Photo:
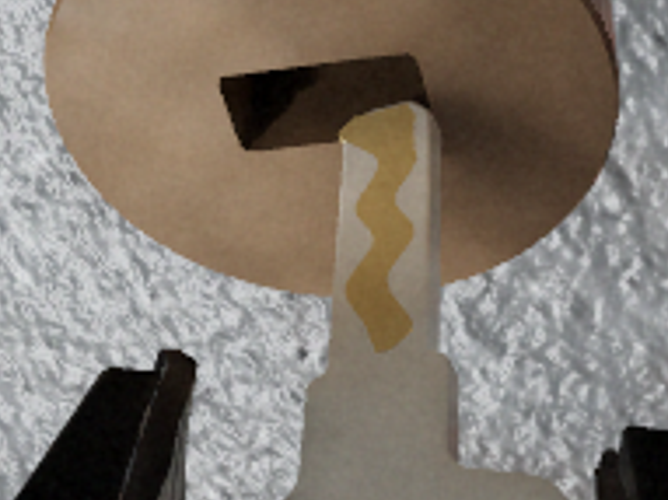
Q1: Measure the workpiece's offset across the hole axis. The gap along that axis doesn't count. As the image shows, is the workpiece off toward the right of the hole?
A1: Yes
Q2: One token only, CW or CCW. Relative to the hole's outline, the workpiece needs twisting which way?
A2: CW
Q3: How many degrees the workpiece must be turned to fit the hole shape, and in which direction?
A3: 9.6° clockwise
